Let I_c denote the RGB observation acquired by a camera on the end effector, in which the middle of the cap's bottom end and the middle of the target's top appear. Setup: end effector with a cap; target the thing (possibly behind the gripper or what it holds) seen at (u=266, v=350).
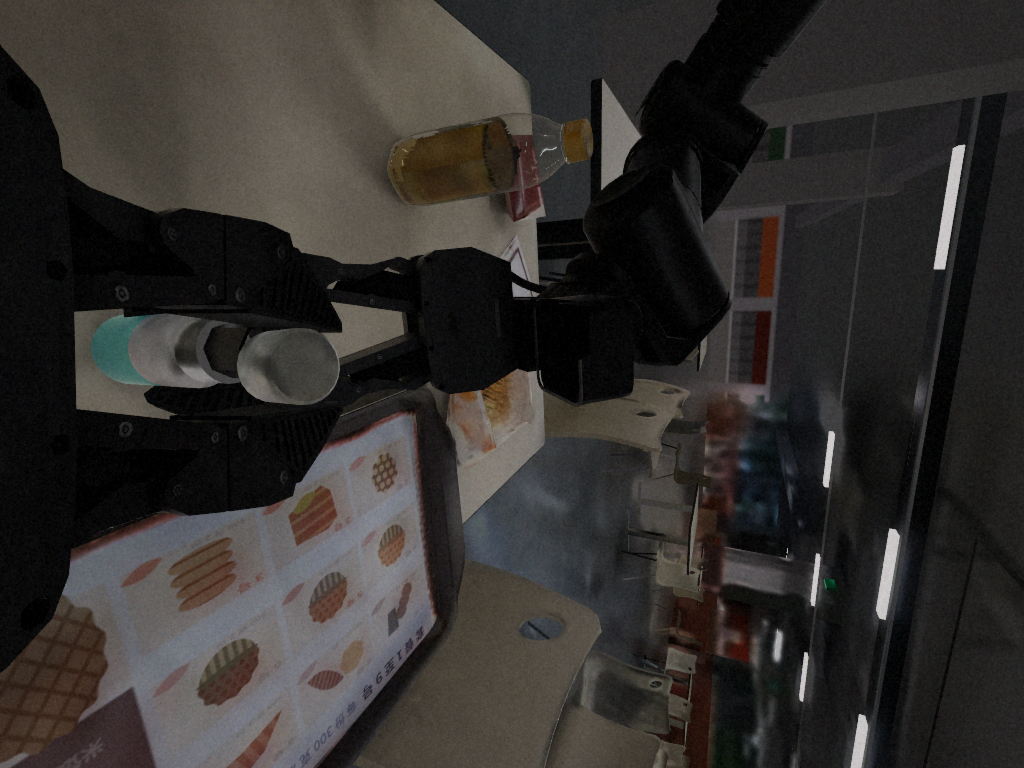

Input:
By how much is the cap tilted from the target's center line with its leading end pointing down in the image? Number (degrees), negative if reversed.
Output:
1
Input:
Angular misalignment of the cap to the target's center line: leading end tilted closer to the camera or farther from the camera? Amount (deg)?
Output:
farther, 13°
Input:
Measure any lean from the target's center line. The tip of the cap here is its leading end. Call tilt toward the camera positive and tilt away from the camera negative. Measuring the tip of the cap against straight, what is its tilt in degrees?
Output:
-13°
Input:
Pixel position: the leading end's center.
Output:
[275, 366]
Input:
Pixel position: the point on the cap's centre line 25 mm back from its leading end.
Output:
[305, 366]
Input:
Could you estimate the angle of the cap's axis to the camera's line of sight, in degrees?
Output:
25°
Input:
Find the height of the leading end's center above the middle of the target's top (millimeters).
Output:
5 mm
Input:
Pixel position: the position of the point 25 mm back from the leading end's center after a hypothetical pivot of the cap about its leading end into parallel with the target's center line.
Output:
[318, 368]
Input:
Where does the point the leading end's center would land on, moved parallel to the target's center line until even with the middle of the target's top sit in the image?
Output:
[267, 366]
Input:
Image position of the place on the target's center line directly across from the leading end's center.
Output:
[275, 350]
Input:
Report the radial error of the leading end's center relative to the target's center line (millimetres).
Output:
7 mm
